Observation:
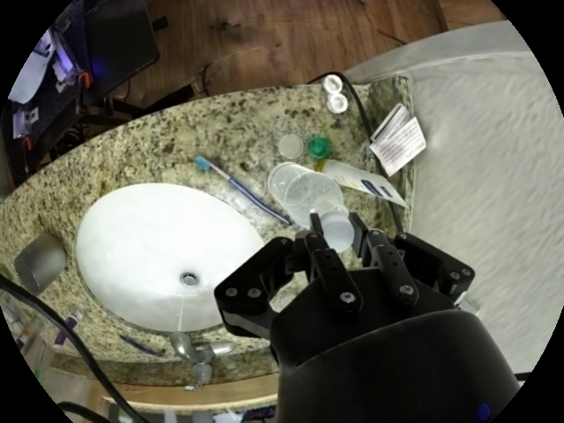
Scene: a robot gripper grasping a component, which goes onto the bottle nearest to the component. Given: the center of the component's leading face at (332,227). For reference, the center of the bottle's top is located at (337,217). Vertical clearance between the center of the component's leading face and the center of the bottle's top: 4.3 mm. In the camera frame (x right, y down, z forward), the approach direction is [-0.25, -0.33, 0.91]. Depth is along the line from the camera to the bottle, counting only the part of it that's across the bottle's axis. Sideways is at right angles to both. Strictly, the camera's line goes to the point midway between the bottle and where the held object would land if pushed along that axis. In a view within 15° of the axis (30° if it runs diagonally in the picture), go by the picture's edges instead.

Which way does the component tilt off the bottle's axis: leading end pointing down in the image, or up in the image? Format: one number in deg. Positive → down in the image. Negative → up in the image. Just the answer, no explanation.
-12.0

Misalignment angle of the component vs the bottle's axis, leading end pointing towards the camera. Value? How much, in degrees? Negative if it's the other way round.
-11.6

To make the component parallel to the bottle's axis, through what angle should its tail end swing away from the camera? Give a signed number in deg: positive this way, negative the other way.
11.6

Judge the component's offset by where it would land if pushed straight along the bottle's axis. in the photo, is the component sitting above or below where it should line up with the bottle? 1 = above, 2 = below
2

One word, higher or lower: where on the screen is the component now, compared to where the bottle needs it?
lower
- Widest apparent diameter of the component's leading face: 35 px
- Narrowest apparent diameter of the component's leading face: 30 px
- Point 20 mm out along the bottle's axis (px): (349,226)
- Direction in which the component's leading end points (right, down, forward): [0.04, -0.37, 0.93]
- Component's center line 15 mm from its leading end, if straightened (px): (341,234)
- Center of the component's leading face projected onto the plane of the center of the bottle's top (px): (330,225)
